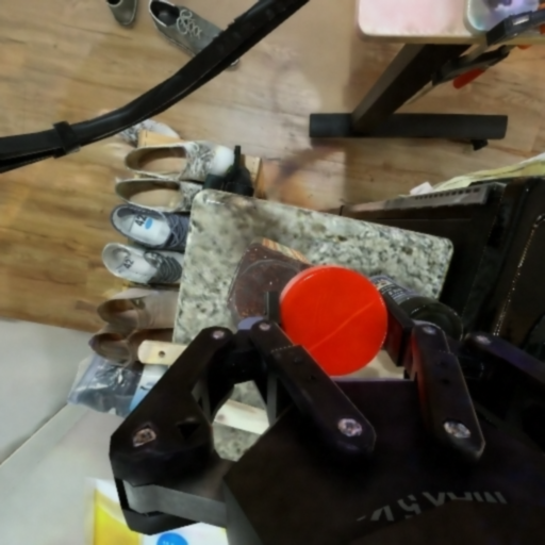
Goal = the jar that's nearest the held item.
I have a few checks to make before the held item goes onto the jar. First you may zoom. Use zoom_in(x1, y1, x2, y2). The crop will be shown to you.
zoom_in(190, 120, 520, 450)
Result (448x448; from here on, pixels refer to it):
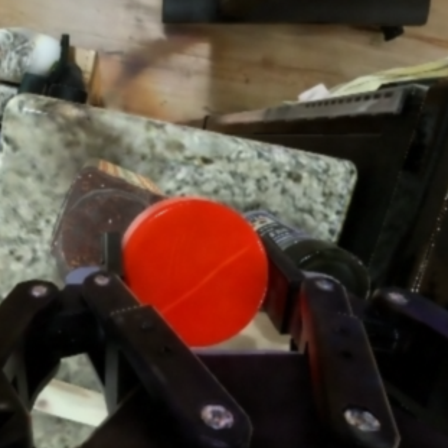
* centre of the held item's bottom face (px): (183, 263)
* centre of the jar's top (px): (112, 255)
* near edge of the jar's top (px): (95, 200)
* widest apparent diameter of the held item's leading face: 134 px
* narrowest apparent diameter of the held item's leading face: 131 px
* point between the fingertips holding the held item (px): (182, 251)
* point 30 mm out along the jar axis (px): (112, 280)
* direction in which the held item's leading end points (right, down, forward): [0.00, -0.07, 1.00]
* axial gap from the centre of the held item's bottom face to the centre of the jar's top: 5.9 mm
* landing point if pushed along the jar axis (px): (181, 259)
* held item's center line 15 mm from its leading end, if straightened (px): (190, 275)
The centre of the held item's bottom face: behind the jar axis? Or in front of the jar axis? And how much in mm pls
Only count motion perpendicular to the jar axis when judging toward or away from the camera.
9.9 mm behind
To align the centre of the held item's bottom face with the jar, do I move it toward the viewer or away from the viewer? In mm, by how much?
9.9 mm toward
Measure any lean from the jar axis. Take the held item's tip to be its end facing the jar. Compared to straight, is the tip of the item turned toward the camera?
No
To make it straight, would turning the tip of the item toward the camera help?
Yes
